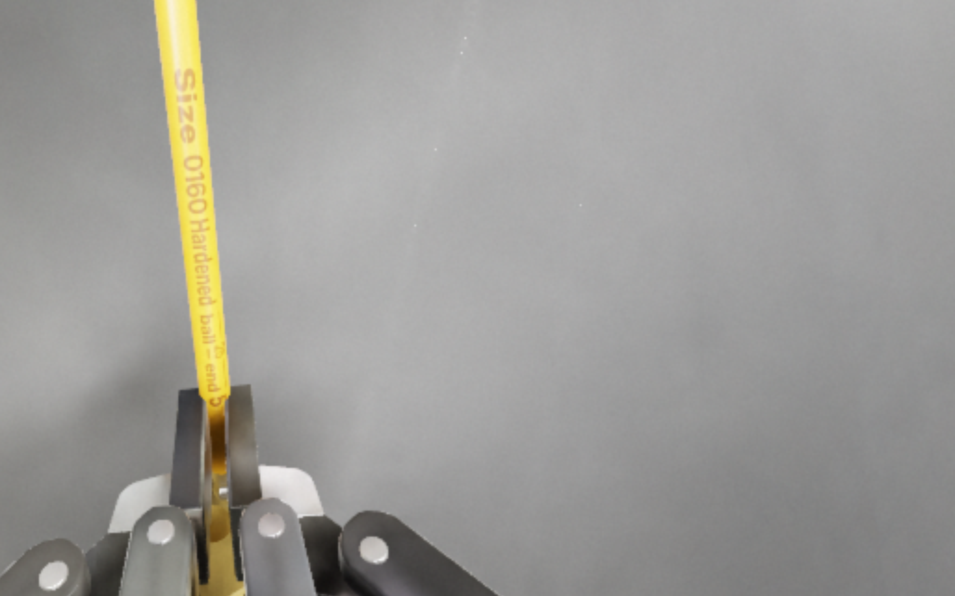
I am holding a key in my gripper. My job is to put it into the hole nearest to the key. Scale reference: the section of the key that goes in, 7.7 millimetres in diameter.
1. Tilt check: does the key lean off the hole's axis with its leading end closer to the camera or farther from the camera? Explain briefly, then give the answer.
Leading end at (225, 493)
50 mm back along its center line: (209, 344)
If it were straight, that would be at (224, 340)
The difference has a component of 3.2 px closer to the camera
At about 2.48 px/mm, that's 3.2 / 2.48 = 1.3 mm
Its tail end leans asin(1.3 / 50) = 1° that way, so its leading end points farther from the camera
So: Farther
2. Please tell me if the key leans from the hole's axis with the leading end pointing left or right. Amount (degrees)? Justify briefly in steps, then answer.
Leading end at (225, 493)
50 mm back along its center line: (209, 344)
If it were straight, that would be at (224, 340)
The difference has a component of 15.4 px left
At about 4.15 px/mm, that's 15.4 / 4.15 = 3.7 mm
Its tail end leans asin(3.7 / 50) = 4° that way, so its leading end points right
So: 4° right
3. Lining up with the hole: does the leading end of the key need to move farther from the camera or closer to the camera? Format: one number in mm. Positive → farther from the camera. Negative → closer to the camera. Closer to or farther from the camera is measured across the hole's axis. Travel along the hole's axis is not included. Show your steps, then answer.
Leading end at (225, 493), hole at (211, 523)
Gap along the axis ≈ 1.2 mm
Pushed straight in, it lands at (225, 497)
Its miss has a component of 25.7 px farther from the camera
Scale that way ≈ 3.25 px/mm
Offset = 25.7 / 3.25 = 7.9 mm
So: -7.9
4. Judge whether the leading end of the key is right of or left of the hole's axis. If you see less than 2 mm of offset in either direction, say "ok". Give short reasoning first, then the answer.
Leading end at (225, 493), hole at (211, 523)
Gap along the axis ≈ 1.2 mm
Pushed straight in, it lands at (225, 497)
Its miss has a component of 14.3 px right
Scale that way ≈ 3.73 px/mm
Offset = 14.3 / 3.73 = 3.8 mm
So: Right
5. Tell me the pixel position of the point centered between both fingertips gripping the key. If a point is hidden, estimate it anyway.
(217, 415)
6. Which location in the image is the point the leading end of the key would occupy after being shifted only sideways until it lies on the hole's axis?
(211, 519)
